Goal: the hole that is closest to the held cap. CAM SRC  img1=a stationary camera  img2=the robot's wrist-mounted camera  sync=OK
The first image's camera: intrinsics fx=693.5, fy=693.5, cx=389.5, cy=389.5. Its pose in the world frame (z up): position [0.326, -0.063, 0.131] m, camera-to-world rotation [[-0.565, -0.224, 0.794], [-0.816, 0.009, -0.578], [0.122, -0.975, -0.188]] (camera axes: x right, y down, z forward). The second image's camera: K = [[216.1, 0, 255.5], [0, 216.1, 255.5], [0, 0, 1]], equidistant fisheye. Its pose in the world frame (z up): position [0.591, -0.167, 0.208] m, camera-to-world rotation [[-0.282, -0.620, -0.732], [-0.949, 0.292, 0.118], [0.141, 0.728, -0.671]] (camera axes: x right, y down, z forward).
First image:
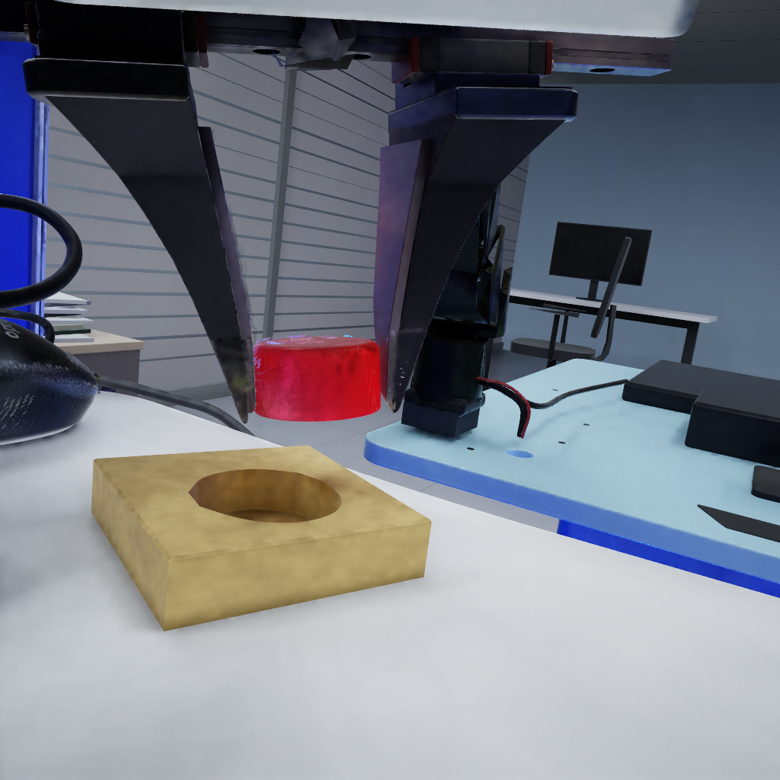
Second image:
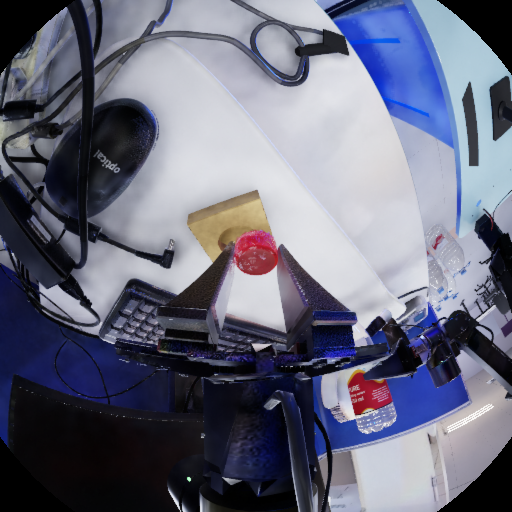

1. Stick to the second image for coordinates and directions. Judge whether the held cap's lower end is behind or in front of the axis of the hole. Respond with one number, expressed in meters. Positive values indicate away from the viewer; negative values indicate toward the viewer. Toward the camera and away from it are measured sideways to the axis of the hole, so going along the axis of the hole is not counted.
-0.0103
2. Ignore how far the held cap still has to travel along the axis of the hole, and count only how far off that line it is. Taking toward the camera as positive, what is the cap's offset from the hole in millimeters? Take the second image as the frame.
10.3 mm
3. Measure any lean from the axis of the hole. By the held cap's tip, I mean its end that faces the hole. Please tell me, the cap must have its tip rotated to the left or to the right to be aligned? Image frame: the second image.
To the left.
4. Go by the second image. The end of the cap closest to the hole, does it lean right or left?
It leans right.
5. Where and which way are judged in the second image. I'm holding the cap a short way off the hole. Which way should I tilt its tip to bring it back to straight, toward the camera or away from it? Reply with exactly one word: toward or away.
toward
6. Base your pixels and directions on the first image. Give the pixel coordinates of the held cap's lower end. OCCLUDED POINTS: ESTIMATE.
(315, 412)
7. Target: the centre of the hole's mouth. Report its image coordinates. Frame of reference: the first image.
(267, 492)
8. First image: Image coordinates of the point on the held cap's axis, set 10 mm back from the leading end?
(314, 373)
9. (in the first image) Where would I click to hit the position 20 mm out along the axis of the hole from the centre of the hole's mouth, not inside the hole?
(275, 411)
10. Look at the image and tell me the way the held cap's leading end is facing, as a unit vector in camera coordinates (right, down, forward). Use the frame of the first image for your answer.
[0.01, 0.99, 0.17]
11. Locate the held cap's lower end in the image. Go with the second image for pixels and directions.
(255, 244)
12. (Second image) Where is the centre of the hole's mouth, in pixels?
(238, 241)
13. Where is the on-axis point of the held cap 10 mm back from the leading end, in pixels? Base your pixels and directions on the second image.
(255, 253)
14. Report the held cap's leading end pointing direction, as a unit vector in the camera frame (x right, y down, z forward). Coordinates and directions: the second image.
[-0.02, -0.69, 0.72]
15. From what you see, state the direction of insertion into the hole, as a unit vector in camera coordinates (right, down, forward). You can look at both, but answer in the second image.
[-0.14, -0.73, 0.67]
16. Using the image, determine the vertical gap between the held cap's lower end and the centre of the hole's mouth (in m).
0.0175
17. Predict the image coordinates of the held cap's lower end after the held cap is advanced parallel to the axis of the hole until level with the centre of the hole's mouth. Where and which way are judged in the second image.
(252, 230)
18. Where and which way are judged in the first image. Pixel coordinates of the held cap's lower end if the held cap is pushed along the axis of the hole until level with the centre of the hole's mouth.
(308, 477)
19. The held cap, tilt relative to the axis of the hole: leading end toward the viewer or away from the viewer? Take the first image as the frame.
Toward
